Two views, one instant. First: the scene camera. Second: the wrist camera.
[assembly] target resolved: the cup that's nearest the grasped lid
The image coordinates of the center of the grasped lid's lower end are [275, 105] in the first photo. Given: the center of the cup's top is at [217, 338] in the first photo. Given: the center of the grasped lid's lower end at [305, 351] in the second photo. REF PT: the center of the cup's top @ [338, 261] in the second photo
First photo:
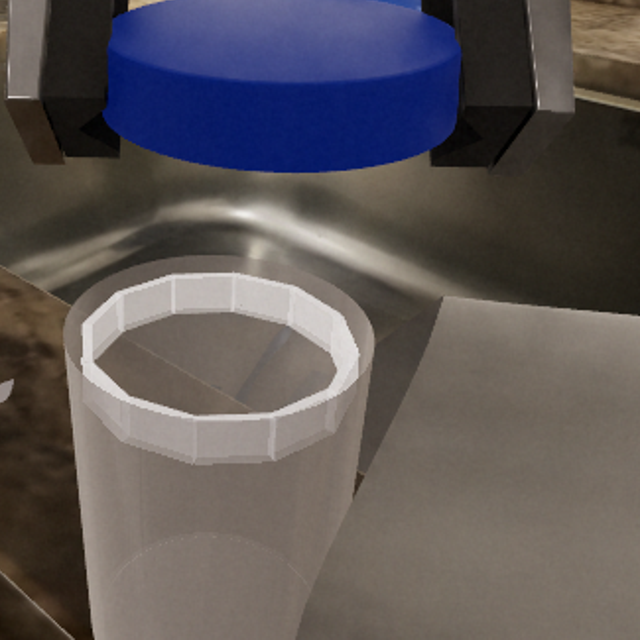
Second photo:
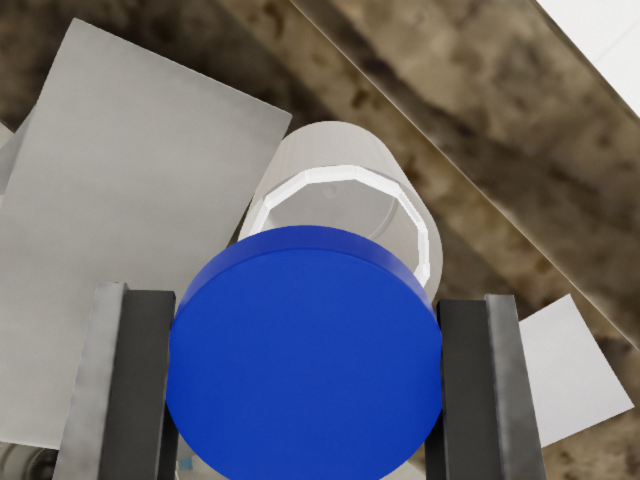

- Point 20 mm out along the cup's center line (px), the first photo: [219, 211]
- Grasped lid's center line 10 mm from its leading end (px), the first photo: [278, 31]
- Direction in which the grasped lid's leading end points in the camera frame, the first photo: [0.01, 0.92, 0.39]
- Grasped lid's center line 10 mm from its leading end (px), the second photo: [305, 381]
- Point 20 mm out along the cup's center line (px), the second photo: [343, 302]
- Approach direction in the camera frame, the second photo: [-0.02, -0.35, 0.94]
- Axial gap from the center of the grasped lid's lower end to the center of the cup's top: 34.4 mm
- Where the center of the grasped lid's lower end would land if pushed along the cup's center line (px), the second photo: [305, 272]
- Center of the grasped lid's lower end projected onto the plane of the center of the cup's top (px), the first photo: [265, 329]
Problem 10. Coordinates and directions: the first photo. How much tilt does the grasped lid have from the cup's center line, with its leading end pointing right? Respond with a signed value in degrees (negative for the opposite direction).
0
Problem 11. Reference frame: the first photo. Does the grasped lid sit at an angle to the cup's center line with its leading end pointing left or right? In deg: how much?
0°
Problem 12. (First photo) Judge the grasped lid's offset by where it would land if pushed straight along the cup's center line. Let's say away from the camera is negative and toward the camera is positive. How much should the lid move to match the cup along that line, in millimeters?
+2.8 mm
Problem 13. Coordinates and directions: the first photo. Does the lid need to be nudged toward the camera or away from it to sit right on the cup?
Toward it
